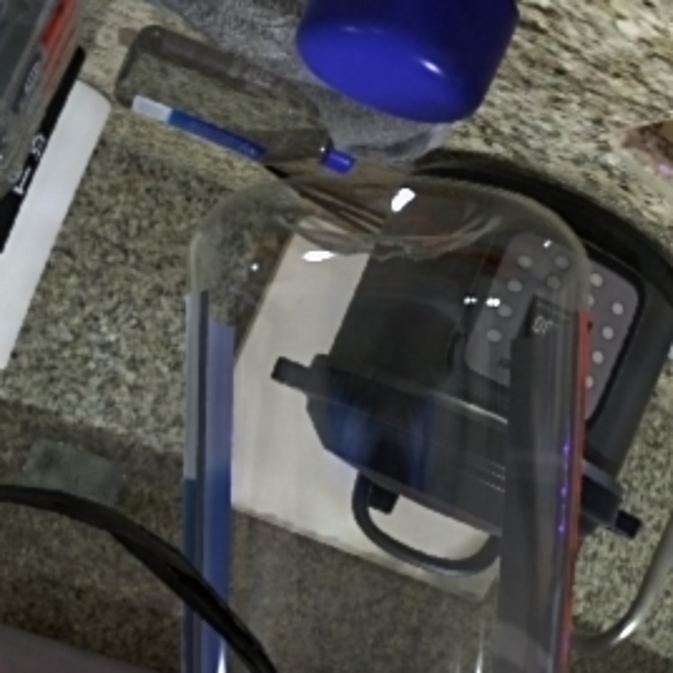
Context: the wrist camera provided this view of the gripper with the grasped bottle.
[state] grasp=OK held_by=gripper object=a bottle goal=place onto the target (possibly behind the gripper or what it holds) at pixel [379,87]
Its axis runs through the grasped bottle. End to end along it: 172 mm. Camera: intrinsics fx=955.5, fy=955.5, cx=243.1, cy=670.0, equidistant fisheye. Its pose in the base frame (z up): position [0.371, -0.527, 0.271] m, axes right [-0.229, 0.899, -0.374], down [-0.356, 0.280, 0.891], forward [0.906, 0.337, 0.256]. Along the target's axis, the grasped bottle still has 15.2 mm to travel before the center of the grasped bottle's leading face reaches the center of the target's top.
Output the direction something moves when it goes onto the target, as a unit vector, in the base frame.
[0.00, 0.00, -1.00]
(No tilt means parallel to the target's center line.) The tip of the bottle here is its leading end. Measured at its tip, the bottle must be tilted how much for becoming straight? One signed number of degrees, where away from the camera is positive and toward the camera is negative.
-2°
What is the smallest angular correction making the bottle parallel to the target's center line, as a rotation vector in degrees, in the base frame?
[19, 7, 0]
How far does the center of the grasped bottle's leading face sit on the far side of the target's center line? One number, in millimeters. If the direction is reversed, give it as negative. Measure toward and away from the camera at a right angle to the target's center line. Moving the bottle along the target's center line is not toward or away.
13.1
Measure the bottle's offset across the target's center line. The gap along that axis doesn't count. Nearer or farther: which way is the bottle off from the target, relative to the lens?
Farther
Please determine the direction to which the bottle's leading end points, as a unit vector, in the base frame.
[0.12, -0.33, -0.94]
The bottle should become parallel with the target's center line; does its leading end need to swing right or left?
right
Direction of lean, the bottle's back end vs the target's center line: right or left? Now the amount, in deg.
21° right
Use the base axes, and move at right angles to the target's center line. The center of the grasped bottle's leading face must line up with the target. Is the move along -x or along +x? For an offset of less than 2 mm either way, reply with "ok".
-x
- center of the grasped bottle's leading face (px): (384, 209)
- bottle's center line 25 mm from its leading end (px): (381, 357)
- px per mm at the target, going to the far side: 2.2
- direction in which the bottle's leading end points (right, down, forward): [0.02, -0.97, -0.24]
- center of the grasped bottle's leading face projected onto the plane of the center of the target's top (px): (417, 131)
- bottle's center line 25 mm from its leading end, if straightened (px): (327, 345)
